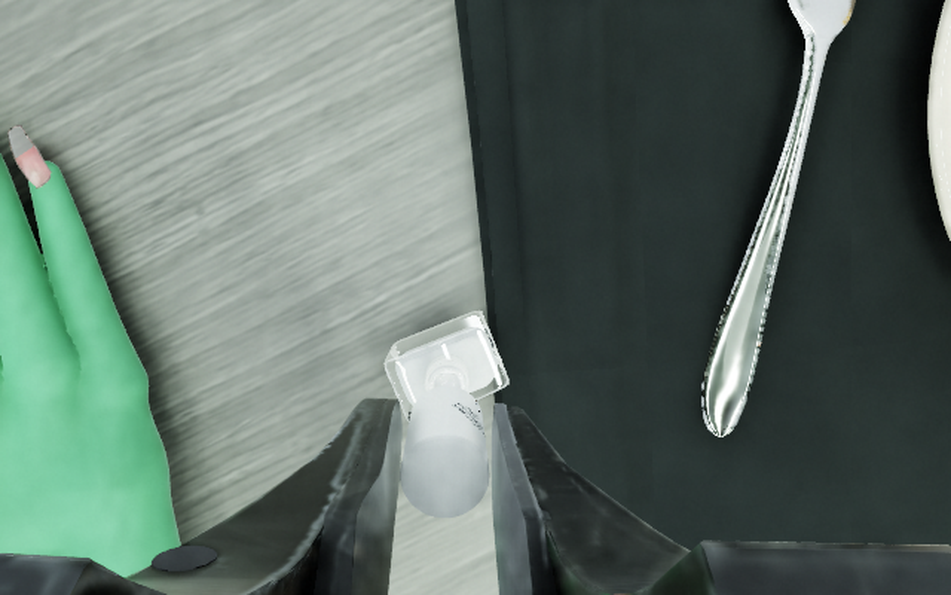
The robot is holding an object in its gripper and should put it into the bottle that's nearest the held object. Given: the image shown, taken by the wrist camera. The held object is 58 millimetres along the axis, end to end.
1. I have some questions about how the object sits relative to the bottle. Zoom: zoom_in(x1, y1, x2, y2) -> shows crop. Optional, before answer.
zoom_in(390, 330, 540, 480)
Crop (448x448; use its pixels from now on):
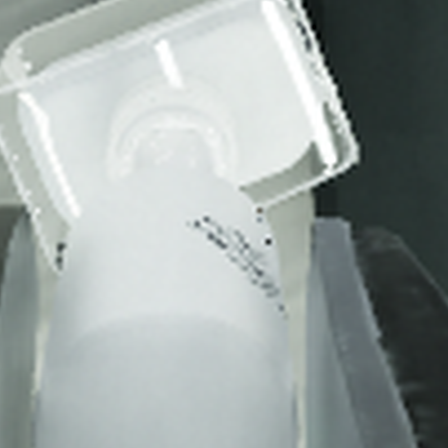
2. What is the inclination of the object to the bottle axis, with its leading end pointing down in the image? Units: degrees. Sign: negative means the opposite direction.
-1
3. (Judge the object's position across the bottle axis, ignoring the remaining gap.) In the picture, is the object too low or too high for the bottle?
It's too high in the picture.
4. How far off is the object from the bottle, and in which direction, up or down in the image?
2.0 mm up
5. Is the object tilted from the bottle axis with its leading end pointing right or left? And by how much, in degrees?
1° right
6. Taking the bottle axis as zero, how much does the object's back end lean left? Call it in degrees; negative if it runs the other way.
1
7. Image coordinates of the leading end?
(173, 165)
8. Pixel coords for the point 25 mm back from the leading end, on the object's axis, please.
(170, 259)
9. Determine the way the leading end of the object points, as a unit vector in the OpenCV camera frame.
[-0.03, -0.15, 0.99]
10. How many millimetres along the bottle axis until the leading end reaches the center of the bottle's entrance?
Unclear from nearly end-on: probably 0 to 18 mm. A side view would settle it.
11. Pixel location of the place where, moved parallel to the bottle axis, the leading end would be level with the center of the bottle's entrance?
(172, 145)
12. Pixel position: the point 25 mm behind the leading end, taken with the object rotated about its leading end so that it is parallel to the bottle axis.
(174, 251)
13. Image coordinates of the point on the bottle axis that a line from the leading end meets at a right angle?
(173, 188)
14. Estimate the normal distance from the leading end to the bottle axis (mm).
2.0
